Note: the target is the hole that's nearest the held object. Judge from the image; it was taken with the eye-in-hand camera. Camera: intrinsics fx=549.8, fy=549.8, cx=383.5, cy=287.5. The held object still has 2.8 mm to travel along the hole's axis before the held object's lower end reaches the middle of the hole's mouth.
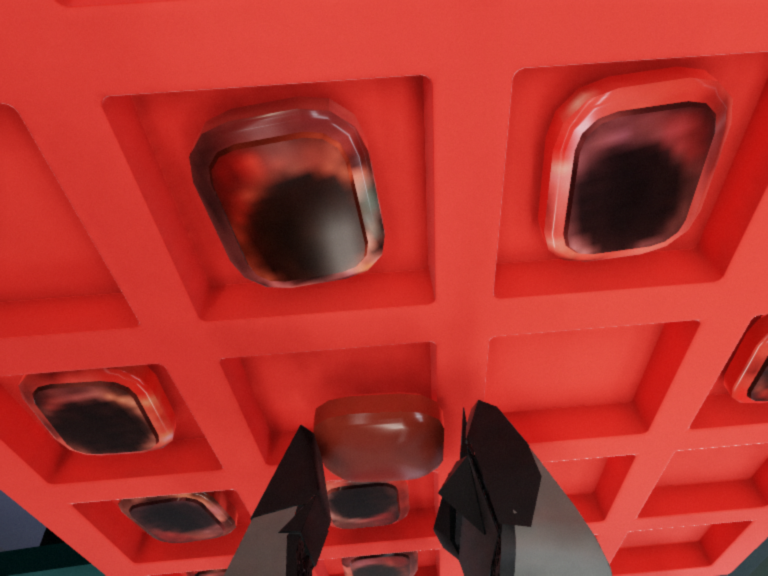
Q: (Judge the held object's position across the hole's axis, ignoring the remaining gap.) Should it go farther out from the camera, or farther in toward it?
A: Farther in toward the camera, 2.6 mm.

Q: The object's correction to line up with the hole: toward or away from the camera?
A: Toward

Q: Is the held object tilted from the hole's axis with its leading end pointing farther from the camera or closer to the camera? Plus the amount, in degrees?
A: 6° closer

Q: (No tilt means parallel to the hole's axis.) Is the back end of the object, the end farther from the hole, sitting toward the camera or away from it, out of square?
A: Away from it
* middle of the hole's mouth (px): (341, 411)
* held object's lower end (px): (380, 423)
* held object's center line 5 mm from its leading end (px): (380, 441)
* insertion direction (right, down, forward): [-0.07, -0.69, 0.72]
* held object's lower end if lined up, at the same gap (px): (341, 420)
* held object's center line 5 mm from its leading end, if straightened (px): (381, 440)
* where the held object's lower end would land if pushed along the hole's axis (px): (379, 414)
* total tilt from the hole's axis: 7°
